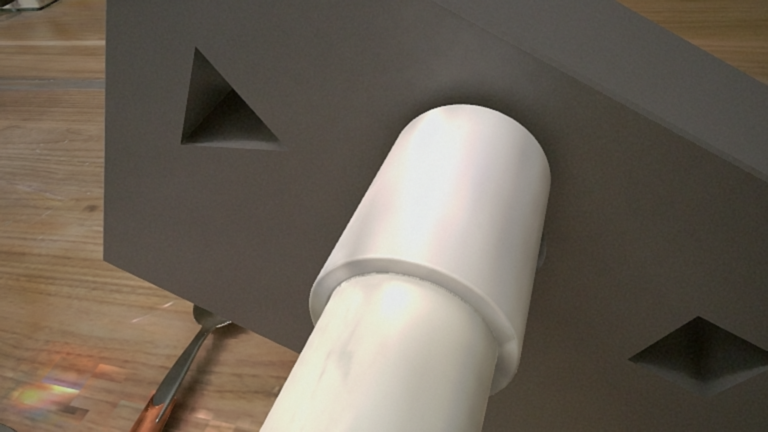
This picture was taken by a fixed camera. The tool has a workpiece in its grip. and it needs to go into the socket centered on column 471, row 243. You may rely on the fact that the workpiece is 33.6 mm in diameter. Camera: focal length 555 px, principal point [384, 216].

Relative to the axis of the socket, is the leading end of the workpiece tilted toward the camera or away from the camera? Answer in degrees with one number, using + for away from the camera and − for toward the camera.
2
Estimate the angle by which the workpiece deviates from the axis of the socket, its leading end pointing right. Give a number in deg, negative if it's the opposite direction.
3
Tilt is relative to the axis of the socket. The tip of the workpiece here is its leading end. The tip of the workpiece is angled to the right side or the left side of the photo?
It is angled to the right side.
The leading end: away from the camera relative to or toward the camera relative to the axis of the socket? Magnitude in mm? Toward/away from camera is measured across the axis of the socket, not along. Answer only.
24.5 mm toward
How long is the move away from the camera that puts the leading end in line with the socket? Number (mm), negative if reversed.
24.5
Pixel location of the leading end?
[468, 175]
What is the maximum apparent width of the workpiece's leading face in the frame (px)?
161
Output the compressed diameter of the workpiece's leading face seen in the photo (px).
129
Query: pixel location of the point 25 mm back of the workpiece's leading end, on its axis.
[439, 254]
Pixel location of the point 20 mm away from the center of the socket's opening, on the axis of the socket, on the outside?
[456, 306]
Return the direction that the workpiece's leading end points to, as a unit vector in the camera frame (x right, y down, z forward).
[0.32, -0.62, 0.72]
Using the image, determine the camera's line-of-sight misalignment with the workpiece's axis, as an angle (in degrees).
37
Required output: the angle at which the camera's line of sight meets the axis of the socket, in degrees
46
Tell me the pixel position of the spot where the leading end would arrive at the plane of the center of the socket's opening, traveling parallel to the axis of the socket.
[471, 162]
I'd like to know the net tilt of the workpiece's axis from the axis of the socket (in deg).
4
